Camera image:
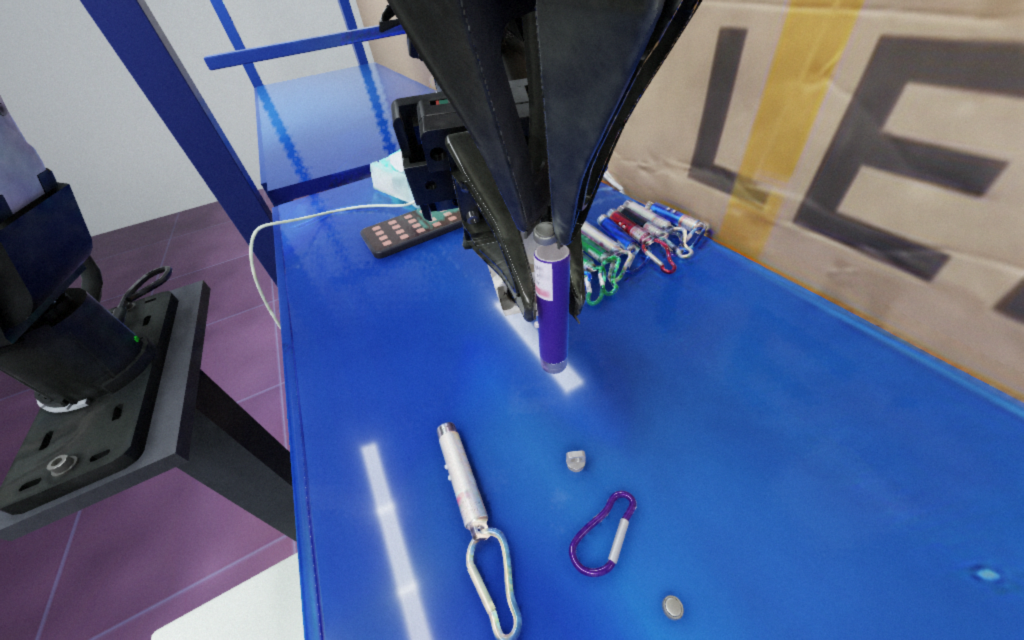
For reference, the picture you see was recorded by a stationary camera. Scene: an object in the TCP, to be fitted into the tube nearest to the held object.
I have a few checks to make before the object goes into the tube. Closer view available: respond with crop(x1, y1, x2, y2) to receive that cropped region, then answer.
crop(510, 200, 610, 300)
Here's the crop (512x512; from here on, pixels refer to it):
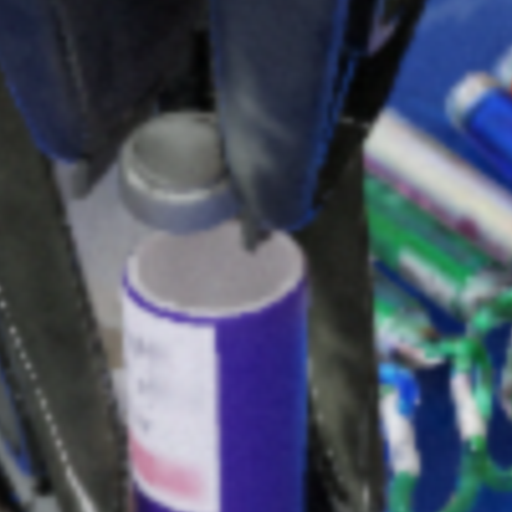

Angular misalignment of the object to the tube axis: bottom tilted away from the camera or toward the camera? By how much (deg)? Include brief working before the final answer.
Bottom at (185, 188)
10 mm back along its center line: (182, 72)
If it were straight, that would be at (178, 50)
The difference has a component of 18.2 px toward the camera
At about 7.76 px/mm, that's 18.2 / 7.76 = 2.3 mm
Its top leans asin(2.3 / 10) = 13° that way, so its bottom points away from the camera
Final answer: away, 13°

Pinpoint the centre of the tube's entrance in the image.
(214, 266)

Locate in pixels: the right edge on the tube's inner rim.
(294, 261)

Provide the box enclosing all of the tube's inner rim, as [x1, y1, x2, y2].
[136, 223, 293, 312]

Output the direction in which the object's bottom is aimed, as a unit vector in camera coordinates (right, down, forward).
[0.09, 0.54, 0.84]

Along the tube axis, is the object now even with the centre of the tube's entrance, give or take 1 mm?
no

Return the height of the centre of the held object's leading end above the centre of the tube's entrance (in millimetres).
6.5 mm

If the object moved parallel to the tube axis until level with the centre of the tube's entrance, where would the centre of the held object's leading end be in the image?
(189, 271)
